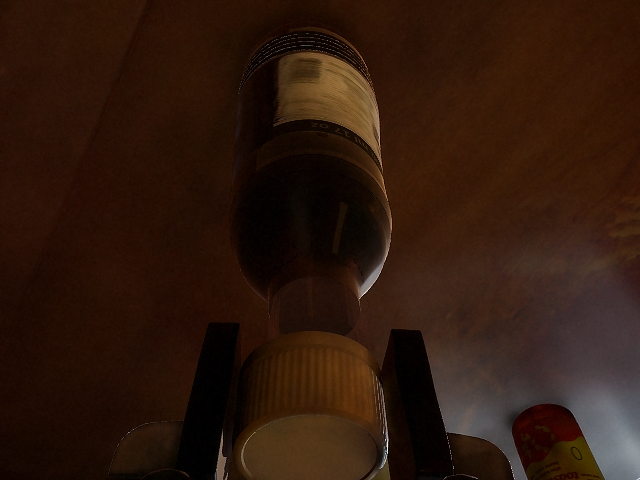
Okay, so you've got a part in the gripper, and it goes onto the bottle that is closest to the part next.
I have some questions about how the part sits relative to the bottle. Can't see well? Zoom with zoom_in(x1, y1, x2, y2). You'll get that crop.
zoom_in(230, 180, 530, 480)
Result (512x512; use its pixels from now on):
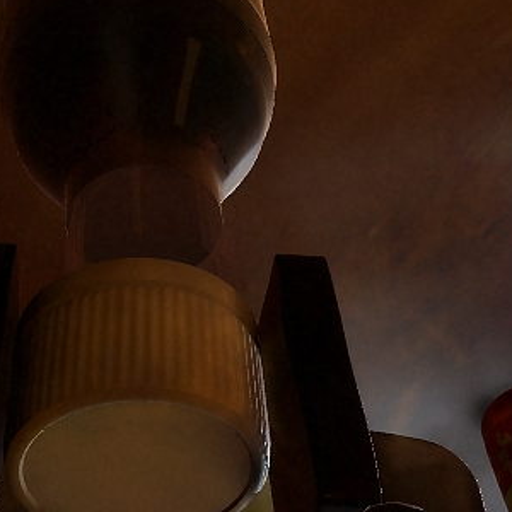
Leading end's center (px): [137, 344]
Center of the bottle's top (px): [153, 302]
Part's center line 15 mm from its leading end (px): [137, 440]
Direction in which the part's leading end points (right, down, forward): [-0.02, -0.58, 0.81]
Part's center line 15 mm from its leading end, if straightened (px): [140, 439]
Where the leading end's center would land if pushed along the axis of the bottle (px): [134, 287]
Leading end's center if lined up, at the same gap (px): [157, 359]
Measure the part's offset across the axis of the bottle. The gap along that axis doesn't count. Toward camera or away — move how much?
3.2 mm away from the camera.
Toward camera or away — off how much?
3.2 mm toward the camera.
